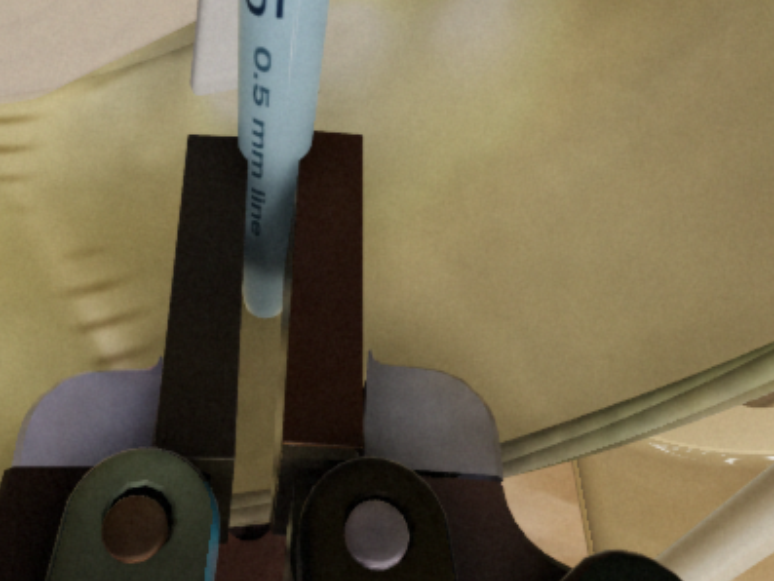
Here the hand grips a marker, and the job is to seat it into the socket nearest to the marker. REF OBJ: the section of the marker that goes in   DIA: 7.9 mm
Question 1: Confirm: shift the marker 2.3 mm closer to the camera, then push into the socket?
Yes. It's already straight, so go ahead.
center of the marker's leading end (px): x=264, y=303
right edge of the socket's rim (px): x=275, y=515
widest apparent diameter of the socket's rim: 54 px
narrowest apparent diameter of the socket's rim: 52 px
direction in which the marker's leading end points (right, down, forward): [-0.07, 0.70, 0.71]
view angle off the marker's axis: 34 deg
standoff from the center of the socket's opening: 73.5 mm
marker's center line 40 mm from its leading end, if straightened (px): x=283, y=97
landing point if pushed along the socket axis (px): x=247, y=500
